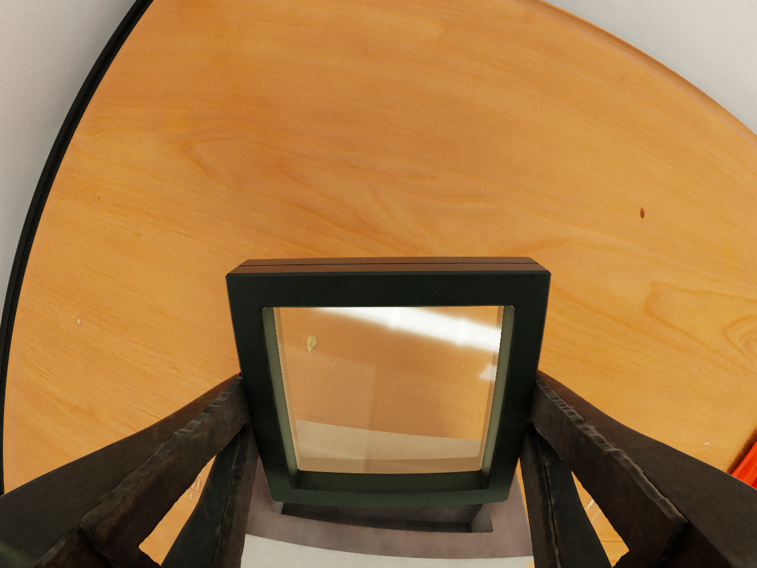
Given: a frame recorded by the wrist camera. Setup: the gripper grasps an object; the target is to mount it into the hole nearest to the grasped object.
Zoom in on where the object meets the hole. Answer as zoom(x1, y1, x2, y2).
zoom(180, 178, 570, 568)
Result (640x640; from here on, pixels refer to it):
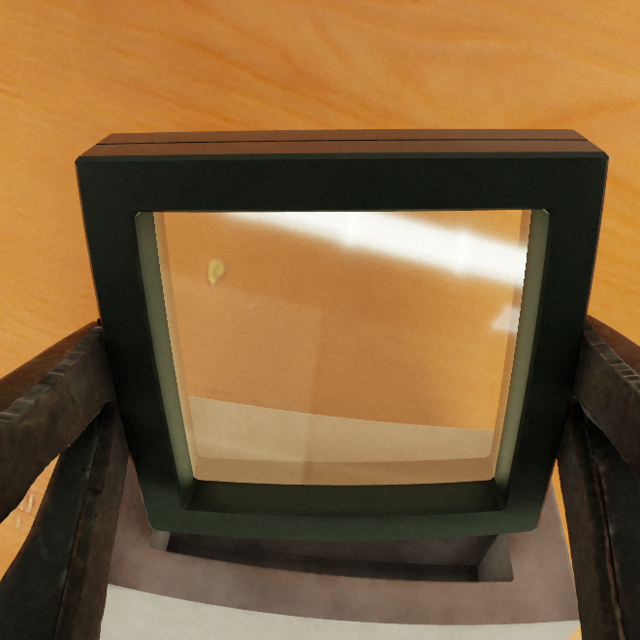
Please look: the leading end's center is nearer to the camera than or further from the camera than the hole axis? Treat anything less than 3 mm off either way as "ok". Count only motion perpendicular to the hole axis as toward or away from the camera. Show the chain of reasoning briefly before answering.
Leading end at [343, 515], hole at [336, 542]
Gap along the axis ≈ 11.4 mm
Pushed straight in, it lands at [335, 544]
Its miss has a component of 2.4 px nearer to the camera
Scale that way ≈ 4.19 px/mm
Offset = 2.4 / 4.19 = 0.6 mm
=> ok
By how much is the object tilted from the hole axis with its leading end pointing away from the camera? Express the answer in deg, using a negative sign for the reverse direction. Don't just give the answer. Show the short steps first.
Leading end at [343, 515]
50 mm back along its center line: [342, 275]
If it were straight, that would be at [398, 310]
The difference has a component of 27.7 px further from the camera
At about 4.37 px/mm, that's 27.7 / 4.37 = 6.3 mm
Its back end leans asin(6.3 / 50) = 7° that way, so its leading end points nearer to the camera
=> -7
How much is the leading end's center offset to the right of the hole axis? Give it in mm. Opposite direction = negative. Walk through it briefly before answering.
Leading end at [343, 515], hole at [336, 542]
Gap along the axis ≈ 11.4 mm
Pushed straight in, it lands at [335, 544]
Its miss has a component of 1.1 px to the left
Scale that way ≈ 5.1 px/mm
Offset = 1.1 / 5.1 = 0.2 mm
=> -0.2
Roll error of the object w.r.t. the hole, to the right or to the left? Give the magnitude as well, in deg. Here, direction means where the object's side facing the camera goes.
1° right
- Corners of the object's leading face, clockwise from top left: [166, 482], [522, 482], [538, 532], [149, 531]
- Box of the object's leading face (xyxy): [149, 482, 538, 532]
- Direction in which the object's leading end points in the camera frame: [0.02, 0.95, 0.30]
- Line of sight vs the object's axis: 42°
